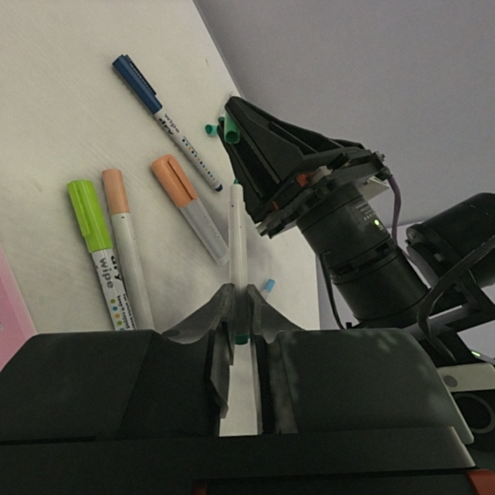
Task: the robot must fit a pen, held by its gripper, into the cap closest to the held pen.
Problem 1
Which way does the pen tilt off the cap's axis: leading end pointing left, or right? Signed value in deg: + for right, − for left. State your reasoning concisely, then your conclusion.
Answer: Leading end at (235, 178)
50 mm back along its center line: (237, 246)
If it were straight, that would be at (236, 239)
The difference has a component of 1.5 px right
At about 1.54 px/mm, that's 1.5 / 1.54 = 1.0 mm
Its rear end leans asin(1.0 / 50) = 1° that way, so its leading end points left
So: -1
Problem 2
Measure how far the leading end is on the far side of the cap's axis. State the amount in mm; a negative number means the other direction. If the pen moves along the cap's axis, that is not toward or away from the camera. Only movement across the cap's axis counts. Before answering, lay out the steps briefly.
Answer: Leading end at (235, 178), cap at (232, 137)
Gap along the axis ≈ 35.0 mm
Pushed straight in, it lands at (235, 145)
Its miss has a component of 8.1 px to the far side
Scale that way ≈ 1.13 px/mm
Offset = 8.1 / 1.13 = 7.2 mm
So: +7.2
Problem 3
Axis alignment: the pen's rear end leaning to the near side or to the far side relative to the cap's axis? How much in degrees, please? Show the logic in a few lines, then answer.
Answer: If it were straight, the pen would be seen about 46° from end-on
It's seen about 62° from end-on
Its rear end leans 62 - 46 = 16° to the far side, so its leading end points to the near side
So: Far side, 16°
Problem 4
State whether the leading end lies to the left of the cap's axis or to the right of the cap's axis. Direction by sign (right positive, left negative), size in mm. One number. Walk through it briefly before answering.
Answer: Leading end at (235, 178), cap at (232, 137)
Gap along the axis ≈ 35.0 mm
Pushed straight in, it lands at (235, 145)
Its miss has a component of 3.1 px right
Scale that way ≈ 1.29 px/mm
Offset = 3.1 / 1.29 = 2.4 mm
So: +2.4
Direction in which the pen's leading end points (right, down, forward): [-0.04, -0.98, 0.18]
